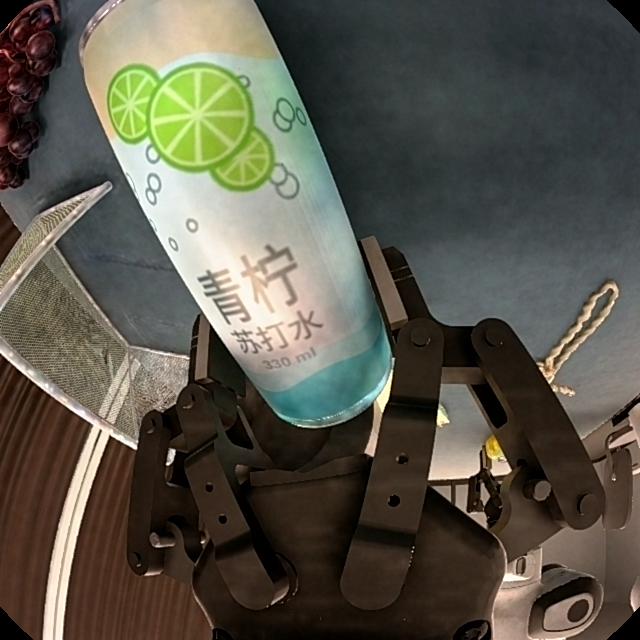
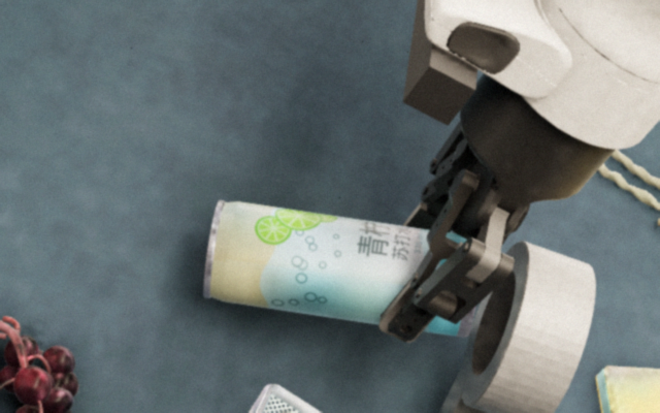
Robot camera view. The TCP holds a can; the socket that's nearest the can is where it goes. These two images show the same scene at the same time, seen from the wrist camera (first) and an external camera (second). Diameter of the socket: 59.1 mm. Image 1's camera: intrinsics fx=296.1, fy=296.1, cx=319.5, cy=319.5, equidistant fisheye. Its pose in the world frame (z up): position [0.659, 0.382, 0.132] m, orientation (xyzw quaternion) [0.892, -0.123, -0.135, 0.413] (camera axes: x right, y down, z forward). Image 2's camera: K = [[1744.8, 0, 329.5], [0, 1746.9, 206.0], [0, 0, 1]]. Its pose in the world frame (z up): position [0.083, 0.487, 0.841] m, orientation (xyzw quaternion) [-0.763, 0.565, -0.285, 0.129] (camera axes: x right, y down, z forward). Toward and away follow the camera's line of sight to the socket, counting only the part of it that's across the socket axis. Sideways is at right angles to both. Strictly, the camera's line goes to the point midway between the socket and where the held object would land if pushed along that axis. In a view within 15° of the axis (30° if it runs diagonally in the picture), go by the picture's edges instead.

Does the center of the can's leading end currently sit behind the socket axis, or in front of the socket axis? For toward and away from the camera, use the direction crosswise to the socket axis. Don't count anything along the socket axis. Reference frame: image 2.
Behind
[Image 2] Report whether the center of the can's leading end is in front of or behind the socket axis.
Behind
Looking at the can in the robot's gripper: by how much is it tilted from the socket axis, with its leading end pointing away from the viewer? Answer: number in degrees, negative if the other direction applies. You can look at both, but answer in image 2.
-8
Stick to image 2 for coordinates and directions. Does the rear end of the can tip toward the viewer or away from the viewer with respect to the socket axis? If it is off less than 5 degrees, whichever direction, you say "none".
Away
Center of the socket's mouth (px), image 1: (273, 414)
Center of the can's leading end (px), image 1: (329, 374)
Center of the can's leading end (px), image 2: (475, 287)
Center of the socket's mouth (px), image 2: (493, 322)
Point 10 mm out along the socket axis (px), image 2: (475, 316)
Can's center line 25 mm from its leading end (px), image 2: (430, 281)
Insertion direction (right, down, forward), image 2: [0.94, 0.33, 0.12]
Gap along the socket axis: 9 mm
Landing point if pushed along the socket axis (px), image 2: (490, 293)
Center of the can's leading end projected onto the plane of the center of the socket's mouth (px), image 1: (335, 384)
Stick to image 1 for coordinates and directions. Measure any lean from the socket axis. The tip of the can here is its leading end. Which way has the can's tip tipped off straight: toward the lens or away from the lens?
Toward the lens, by 12°.
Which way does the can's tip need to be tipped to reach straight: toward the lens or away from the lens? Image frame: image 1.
Away from the lens, by 12°.
